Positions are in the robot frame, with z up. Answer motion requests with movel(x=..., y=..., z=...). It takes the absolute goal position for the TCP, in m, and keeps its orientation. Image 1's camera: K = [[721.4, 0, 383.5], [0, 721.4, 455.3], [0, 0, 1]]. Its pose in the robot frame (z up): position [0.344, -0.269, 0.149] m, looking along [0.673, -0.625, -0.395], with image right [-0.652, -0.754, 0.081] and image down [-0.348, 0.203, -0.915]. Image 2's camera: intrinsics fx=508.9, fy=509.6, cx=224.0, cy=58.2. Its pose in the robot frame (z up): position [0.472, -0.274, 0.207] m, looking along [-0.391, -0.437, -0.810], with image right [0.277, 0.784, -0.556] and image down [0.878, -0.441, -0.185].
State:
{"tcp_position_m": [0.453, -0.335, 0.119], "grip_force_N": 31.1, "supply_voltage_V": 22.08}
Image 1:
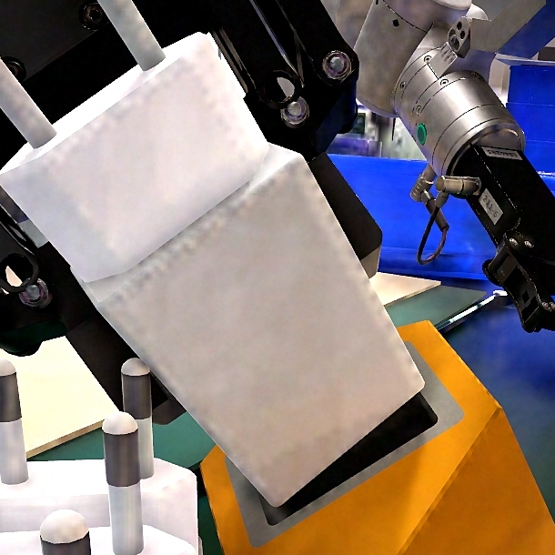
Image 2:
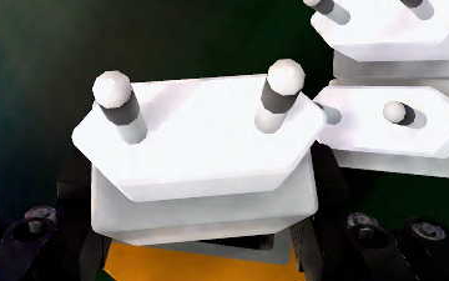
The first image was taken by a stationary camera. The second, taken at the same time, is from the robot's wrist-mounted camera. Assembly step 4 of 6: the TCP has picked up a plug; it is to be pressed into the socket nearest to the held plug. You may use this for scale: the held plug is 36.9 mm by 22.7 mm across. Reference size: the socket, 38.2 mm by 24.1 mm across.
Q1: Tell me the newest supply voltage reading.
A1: 22.08 V
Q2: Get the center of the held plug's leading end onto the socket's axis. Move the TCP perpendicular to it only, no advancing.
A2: movel(x=0.453, y=-0.335, z=0.119)
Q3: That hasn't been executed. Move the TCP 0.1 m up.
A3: movel(x=0.453, y=-0.335, z=0.219)
